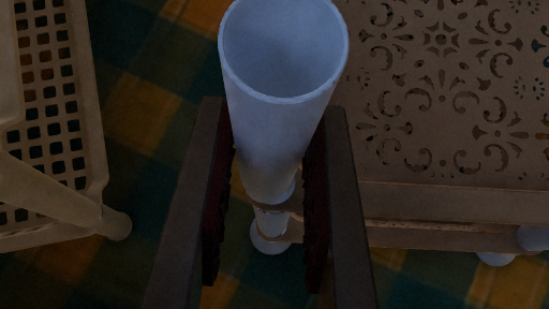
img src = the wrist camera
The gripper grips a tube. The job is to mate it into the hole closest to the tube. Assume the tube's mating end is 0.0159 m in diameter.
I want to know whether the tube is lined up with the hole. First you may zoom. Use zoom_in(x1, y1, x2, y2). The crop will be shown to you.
zoom_in(200, 110, 310, 220)
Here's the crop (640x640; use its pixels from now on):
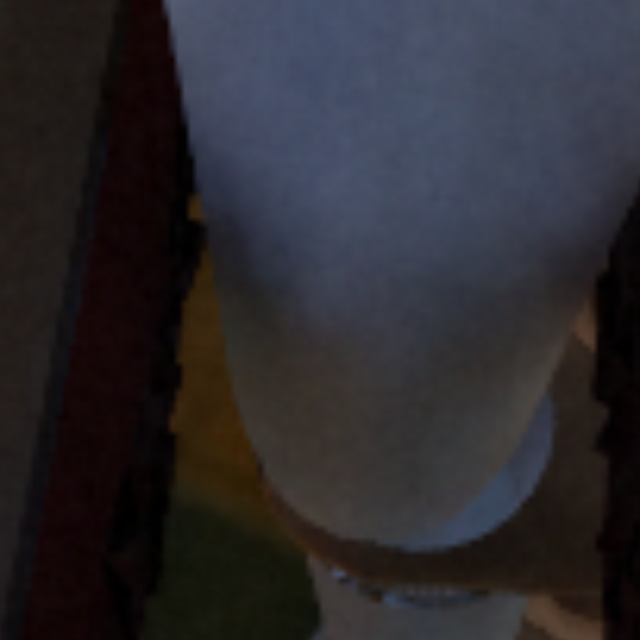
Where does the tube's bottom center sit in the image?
(378, 418)
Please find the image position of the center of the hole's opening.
(420, 416)
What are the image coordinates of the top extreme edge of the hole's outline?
(420, 284)
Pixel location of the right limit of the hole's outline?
(555, 417)
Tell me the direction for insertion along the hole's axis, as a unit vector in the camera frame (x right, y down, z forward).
[-0.02, 0.23, 0.97]
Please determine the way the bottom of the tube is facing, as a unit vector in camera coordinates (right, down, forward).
[-0.04, 0.21, 0.98]
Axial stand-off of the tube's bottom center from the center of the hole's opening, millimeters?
Can't tell exactly from nearly end-on: roughly 0 to 17 mm. A look from the side would help.
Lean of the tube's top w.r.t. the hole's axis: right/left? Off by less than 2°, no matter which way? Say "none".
none
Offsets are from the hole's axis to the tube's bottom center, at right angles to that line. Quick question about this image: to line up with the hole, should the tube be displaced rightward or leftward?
It should be displaced rightward.
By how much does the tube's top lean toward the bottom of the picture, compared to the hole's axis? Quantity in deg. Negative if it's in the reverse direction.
+1
